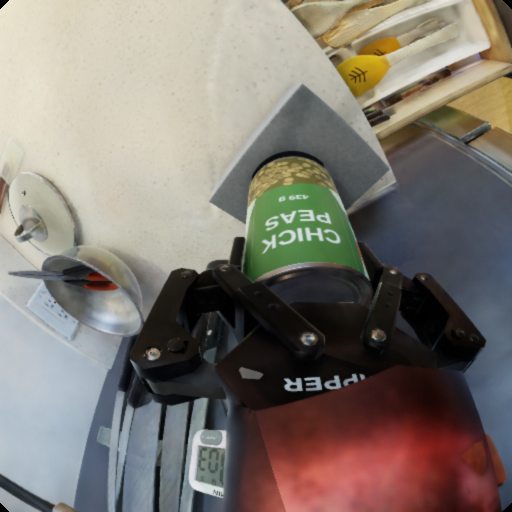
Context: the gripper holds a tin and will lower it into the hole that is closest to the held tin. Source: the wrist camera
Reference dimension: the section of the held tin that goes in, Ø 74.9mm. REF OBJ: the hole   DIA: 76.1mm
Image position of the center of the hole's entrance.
(291, 191)
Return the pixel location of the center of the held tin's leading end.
(292, 195)
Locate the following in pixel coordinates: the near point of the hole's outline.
(284, 151)
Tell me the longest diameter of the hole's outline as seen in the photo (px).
84 px
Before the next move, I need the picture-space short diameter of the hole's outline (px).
75 px
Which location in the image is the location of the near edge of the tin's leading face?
(284, 156)
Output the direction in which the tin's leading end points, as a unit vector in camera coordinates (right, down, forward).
[0.02, -0.74, 0.67]
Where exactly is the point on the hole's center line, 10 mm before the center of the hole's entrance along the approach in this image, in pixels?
(292, 196)
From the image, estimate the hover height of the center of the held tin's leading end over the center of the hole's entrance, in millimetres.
7.3 mm
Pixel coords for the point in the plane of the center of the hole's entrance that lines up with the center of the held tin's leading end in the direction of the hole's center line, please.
(291, 191)
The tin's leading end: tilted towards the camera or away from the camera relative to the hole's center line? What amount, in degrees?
Towards, 7.1°
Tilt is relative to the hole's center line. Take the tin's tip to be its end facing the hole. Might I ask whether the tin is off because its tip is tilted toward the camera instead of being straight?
Yes
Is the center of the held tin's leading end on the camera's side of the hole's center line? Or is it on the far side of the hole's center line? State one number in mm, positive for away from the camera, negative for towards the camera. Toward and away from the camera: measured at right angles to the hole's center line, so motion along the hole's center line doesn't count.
-0.3
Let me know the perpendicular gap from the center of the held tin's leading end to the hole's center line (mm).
0.5 mm
